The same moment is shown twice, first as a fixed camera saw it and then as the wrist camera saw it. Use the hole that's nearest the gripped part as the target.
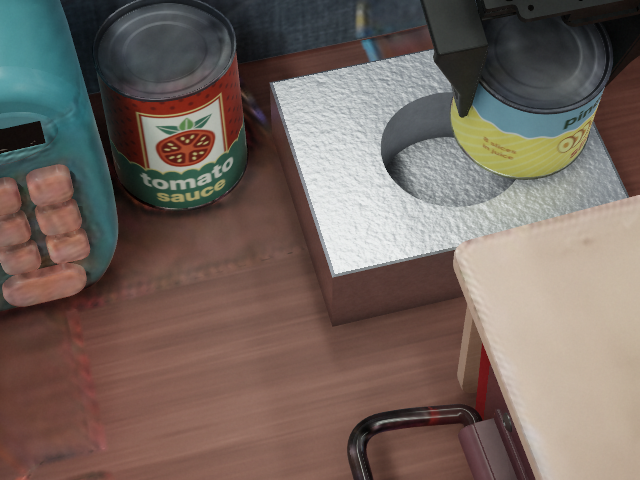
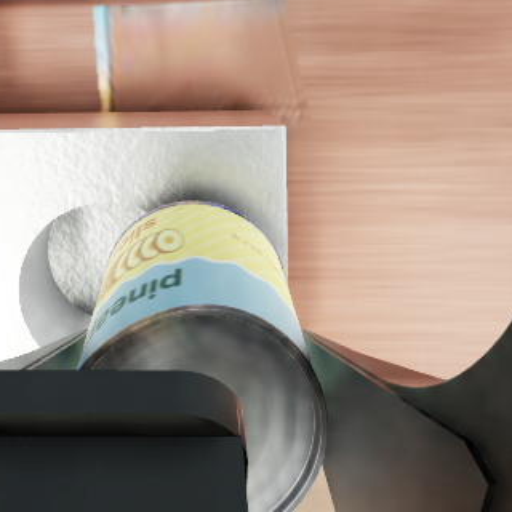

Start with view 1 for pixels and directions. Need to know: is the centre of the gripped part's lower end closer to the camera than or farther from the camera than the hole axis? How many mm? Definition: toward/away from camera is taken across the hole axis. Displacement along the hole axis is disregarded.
farther, 18 mm

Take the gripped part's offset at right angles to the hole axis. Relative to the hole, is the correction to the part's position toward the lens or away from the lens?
Toward the lens

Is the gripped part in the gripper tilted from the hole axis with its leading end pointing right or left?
left

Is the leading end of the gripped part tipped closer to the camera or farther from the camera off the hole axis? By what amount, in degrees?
farther, 6.4 degrees

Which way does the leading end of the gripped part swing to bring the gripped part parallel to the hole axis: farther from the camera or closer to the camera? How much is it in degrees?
closer, 6.4 degrees
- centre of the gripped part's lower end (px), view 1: x=519, y=118
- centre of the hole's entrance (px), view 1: x=452, y=148
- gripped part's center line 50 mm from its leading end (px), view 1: x=536, y=56
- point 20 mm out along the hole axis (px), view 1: x=455, y=120
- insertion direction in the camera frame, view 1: [0.01, 0.56, 0.83]
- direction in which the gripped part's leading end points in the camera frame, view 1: [-0.03, 0.46, 0.89]
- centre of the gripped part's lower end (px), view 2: x=194, y=285
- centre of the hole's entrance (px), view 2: x=105, y=290
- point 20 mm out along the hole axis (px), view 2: x=92, y=322
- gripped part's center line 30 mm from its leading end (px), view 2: x=193, y=351
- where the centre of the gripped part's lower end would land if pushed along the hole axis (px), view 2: x=194, y=278
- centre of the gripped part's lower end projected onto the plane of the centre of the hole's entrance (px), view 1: x=518, y=125
